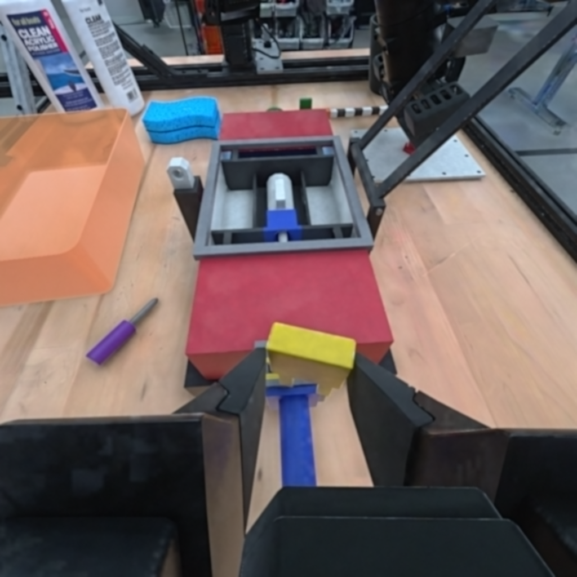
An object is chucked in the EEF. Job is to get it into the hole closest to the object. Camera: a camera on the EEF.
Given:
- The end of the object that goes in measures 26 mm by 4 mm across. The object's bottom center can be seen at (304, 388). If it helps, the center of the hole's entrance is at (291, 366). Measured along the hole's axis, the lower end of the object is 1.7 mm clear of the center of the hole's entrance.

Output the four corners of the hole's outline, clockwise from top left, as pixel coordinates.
(266, 362), (316, 359), (317, 370), (266, 374)
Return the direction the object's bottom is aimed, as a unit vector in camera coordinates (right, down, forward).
[0.01, 0.55, 0.83]
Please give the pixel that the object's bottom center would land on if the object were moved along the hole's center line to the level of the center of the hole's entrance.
(304, 389)
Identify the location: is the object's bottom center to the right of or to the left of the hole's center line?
right
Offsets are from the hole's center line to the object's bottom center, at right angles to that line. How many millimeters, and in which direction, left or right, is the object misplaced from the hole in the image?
7.5 mm, right
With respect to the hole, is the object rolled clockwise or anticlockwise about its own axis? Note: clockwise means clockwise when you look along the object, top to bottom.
clockwise
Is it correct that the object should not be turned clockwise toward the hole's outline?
Yes
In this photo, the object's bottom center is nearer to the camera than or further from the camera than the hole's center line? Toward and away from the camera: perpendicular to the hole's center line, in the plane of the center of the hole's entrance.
nearer
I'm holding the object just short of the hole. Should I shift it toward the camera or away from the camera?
I should shift it away from the camera.
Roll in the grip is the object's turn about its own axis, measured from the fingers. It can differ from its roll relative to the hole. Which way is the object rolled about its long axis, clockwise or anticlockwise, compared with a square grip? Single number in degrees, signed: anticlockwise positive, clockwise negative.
-13
